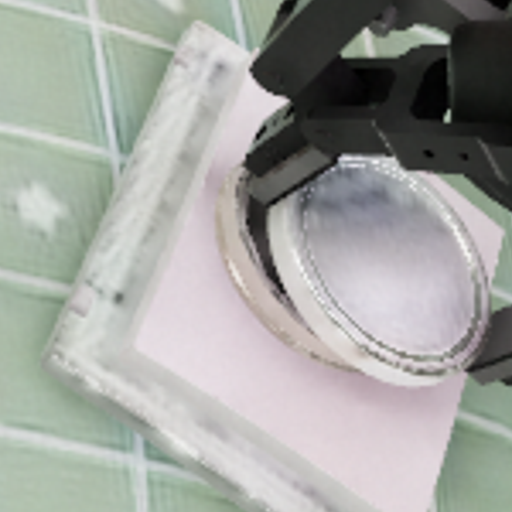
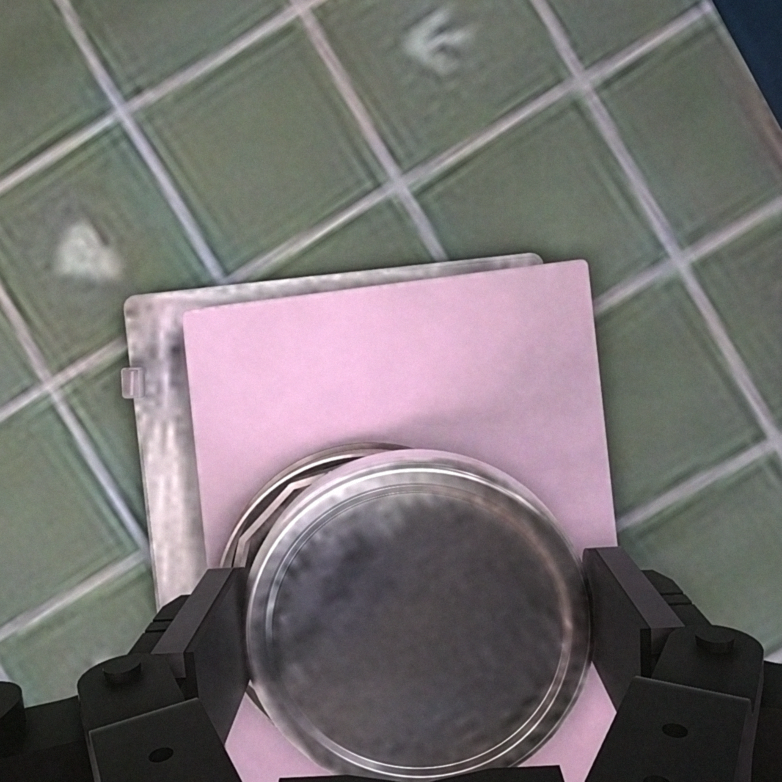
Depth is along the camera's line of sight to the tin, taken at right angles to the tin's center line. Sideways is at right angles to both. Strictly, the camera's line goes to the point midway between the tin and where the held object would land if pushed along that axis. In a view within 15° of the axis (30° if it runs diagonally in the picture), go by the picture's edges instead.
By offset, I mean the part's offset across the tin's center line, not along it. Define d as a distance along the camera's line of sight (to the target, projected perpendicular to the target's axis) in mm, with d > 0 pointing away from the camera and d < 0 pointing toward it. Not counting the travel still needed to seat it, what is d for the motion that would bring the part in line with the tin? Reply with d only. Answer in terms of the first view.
-3.6

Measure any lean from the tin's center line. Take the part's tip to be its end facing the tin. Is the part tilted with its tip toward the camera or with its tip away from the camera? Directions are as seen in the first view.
It's tilted 4° with its tip away from the camera.

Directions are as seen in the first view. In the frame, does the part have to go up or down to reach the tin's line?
It has to go up in the frame.

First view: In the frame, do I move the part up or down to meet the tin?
up

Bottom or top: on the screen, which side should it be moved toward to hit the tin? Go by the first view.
top

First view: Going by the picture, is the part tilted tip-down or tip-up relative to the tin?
tip-up

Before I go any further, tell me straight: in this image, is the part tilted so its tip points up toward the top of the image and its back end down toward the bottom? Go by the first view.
Yes

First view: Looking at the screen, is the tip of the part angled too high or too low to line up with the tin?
Too high
